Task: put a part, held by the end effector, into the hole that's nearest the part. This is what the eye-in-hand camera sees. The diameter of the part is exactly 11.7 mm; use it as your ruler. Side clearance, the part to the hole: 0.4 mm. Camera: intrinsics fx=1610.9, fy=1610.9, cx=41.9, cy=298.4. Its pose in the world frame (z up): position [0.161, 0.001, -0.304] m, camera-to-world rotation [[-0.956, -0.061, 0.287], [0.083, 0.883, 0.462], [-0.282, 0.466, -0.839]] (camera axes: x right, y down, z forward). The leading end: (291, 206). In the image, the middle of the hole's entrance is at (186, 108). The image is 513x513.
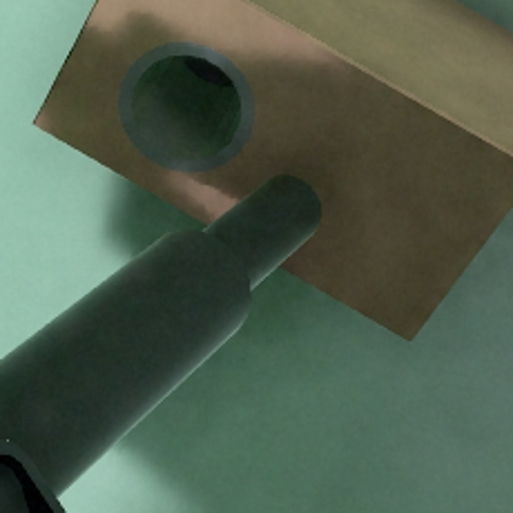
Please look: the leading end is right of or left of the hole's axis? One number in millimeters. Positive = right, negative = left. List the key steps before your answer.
Leading end at (291, 206), hole at (186, 108)
Gap along the axis ≈ 7.1 mm
Pushed straight in, it lands at (300, 179)
Its miss has a component of 133.9 px right
Scale that way ≈ 8.94 px/mm
Offset = 133.9 / 8.94 = 15.0 mm
So: 15.0
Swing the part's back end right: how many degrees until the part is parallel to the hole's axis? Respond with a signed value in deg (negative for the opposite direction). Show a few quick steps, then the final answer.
Leading end at (291, 206)
30 mm back along its center line: (164, 312)
If it were straight, that would be at (241, 340)
The difference has a component of 81.6 px left
At about 10.74 px/mm, that's 81.6 / 10.74 = 7.6 mm
Its back end leans asin(7.6 / 30) = 15° that way, so its leading end points right
So: 15
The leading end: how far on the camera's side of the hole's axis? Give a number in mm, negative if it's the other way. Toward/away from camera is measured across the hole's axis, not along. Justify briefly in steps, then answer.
Leading end at (291, 206), hole at (186, 108)
Gap along the axis ≈ 7.1 mm
Pushed straight in, it lands at (300, 179)
Its miss has a component of 18.0 px away from the camera
Scale that way ≈ 8.17 px/mm
Offset = 18.0 / 8.17 = 2.2 mm
So: -2.2
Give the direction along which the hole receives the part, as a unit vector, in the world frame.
[0.00, 0.00, -1.00]
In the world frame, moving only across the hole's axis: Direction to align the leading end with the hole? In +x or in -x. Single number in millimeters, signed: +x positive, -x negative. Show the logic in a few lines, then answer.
Move right ≈ -15.0 mm, along [-0.91, 0.41, 0.00]
Move away from the camera ≈ -2.2 mm, along [0.41, 0.91, 0.00]
x: -15.0 × -0.91 + -2.2 × 0.41 = 12.7 mm
So: 12.7
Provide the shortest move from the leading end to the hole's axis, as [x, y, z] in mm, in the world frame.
[12.8, -8.1, 0.0]
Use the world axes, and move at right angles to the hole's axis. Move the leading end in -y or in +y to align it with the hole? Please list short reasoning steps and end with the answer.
Move right ≈ -15.0 mm, along [-0.91, 0.41, 0.00]
Move away from the camera ≈ -2.2 mm, along [0.41, 0.91, 0.00]
y: -15.0 × 0.41 + -2.2 × 0.91 = -8.2 mm
So: -y
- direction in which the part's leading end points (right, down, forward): [0.52, -0.38, 0.77]
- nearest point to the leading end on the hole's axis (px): (172, 132)
